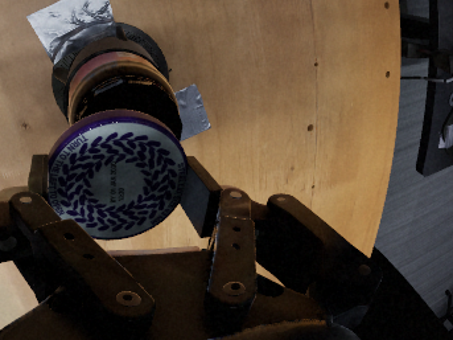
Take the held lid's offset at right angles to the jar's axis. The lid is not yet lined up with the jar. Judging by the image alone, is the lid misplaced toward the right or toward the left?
Toward the left
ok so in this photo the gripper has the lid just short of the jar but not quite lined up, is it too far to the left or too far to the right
too far to the left
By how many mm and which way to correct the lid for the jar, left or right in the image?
13 mm right
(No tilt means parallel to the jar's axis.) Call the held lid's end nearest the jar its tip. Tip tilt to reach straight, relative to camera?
6° away from the camera.
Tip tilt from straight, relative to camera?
6° toward the camera.
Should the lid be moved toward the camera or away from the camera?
toward the camera
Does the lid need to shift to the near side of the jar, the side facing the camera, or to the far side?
near
